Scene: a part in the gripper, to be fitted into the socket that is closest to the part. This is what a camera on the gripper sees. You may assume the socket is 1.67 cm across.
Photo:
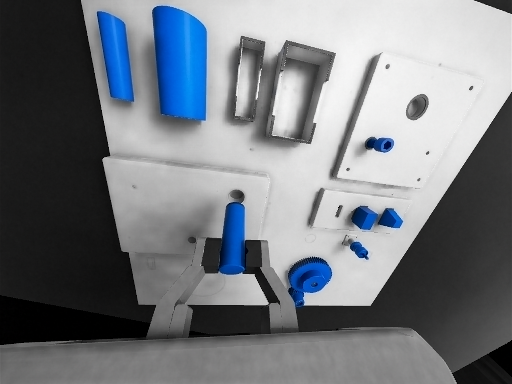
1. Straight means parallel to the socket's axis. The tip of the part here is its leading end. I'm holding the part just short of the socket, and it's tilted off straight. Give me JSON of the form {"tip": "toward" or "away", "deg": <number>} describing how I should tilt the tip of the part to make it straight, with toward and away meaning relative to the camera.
{"tip": "away", "deg": 21}

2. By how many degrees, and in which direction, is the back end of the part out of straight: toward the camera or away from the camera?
21°, away from the camera

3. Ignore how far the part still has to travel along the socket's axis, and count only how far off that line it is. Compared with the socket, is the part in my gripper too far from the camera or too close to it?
It's too close to the camera.

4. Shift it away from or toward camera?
Away
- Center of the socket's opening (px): (236, 197)
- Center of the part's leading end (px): (235, 208)
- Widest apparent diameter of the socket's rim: 16 px
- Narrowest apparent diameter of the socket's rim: 15 px
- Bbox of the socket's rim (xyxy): [228, 189, 244, 204]
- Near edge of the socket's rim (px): (236, 189)
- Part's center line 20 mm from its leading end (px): (234, 228)
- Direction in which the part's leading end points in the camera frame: [-0.05, -0.69, 0.72]
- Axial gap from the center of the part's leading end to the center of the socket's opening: 32 mm
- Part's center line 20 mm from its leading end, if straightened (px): (234, 221)
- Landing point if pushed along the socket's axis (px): (236, 193)
